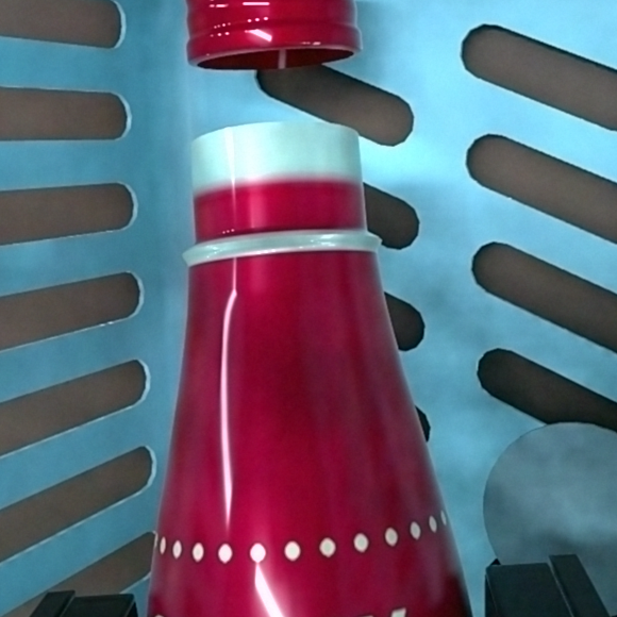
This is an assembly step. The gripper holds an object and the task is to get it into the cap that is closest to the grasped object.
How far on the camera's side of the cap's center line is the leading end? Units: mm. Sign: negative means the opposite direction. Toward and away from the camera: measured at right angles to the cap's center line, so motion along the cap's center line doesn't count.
16.7

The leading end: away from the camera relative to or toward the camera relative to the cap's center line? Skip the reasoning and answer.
Toward

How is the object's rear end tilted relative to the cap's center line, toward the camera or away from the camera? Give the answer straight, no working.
Toward

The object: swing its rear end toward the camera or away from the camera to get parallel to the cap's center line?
Away

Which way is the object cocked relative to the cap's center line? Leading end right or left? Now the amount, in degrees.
Right, 1 deg

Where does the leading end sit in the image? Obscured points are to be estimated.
[274, 142]

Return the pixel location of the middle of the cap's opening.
[275, 59]

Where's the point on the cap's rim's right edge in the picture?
[354, 53]

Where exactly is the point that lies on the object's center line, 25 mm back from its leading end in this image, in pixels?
[285, 289]

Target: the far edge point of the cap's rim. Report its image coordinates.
[276, 68]

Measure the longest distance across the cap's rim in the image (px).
158 px

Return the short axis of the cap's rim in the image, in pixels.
19 px

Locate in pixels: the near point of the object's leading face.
[272, 122]

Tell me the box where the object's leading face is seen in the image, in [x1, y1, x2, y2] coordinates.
[189, 121, 358, 160]

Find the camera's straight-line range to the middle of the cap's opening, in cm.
18.2 cm

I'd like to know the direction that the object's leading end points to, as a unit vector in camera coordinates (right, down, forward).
[-0.08, -0.99, 0.13]

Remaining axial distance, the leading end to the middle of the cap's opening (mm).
15.9 mm

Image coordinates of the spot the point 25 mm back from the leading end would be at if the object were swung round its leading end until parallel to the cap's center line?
[287, 288]

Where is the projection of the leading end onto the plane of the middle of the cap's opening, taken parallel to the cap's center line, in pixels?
[266, 48]

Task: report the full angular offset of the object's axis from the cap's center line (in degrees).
11 deg
